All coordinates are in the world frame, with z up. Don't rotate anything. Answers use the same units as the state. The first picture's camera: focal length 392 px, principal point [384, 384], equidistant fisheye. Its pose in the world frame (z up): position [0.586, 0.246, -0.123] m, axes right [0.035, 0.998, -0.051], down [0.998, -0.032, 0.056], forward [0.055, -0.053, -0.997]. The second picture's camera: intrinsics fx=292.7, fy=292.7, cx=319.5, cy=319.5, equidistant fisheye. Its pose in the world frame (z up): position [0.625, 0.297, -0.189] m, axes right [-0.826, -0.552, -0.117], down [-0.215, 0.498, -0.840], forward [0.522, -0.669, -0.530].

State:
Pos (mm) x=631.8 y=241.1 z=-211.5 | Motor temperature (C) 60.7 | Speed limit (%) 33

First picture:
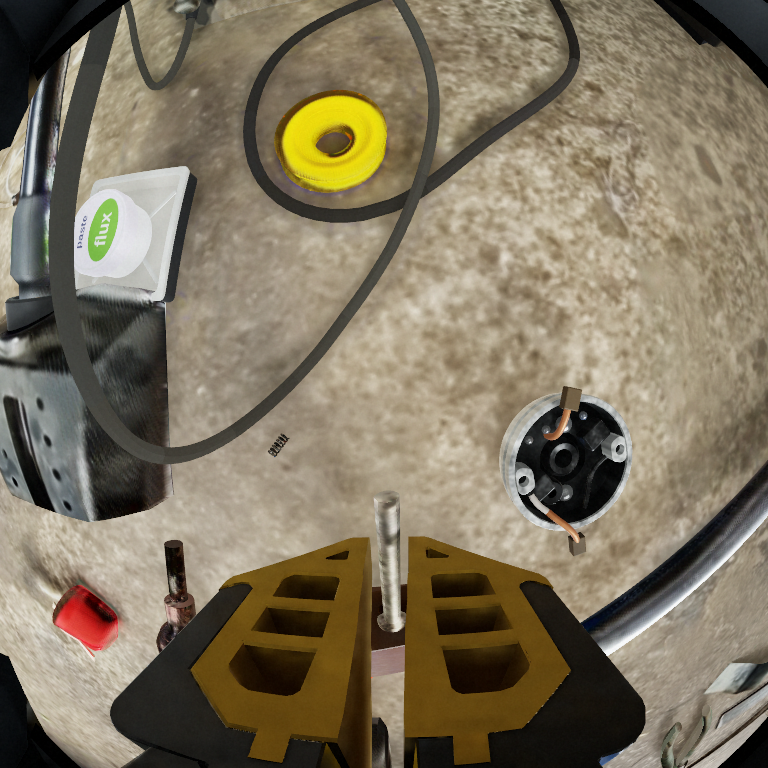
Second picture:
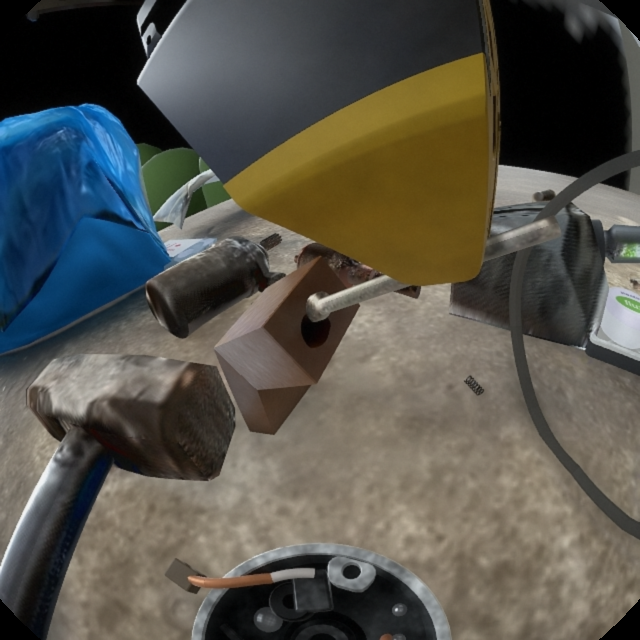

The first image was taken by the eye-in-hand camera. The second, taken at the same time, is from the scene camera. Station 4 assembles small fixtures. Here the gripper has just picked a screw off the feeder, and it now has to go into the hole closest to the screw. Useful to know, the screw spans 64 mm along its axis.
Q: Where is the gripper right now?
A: x=631.8 y=241.1 z=-211.5
